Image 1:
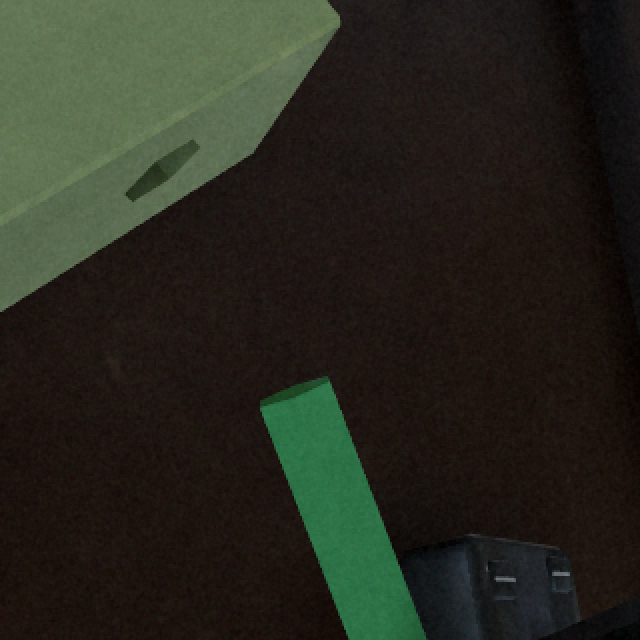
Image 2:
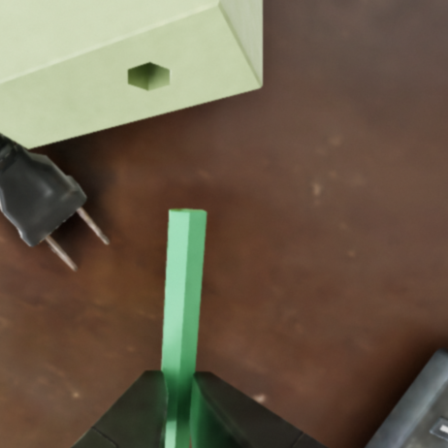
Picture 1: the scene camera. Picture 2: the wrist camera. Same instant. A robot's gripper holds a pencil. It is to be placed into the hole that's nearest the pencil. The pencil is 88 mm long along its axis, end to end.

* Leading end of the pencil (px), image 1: (293, 390)
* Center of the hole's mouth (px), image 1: (162, 170)
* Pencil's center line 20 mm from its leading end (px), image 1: (368, 587)
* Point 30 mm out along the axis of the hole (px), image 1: (390, 439)
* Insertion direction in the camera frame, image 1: [-0.64, -0.77, -0.04]
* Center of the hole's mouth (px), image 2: (149, 77)
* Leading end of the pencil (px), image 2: (187, 210)
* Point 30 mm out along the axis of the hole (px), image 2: (147, 245)
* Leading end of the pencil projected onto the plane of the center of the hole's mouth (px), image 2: (188, 105)
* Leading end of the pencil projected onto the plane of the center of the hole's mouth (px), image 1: (147, 217)
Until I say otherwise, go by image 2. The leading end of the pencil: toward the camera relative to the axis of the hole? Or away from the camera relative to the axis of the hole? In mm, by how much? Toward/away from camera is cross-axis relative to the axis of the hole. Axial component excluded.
Away, 9.7 mm
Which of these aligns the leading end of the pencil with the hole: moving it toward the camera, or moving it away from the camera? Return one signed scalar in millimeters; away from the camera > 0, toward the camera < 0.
-9.7
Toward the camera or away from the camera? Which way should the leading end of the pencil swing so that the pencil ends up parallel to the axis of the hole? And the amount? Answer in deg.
Away, 22 deg
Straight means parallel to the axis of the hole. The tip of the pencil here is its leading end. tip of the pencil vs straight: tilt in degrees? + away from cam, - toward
-22°
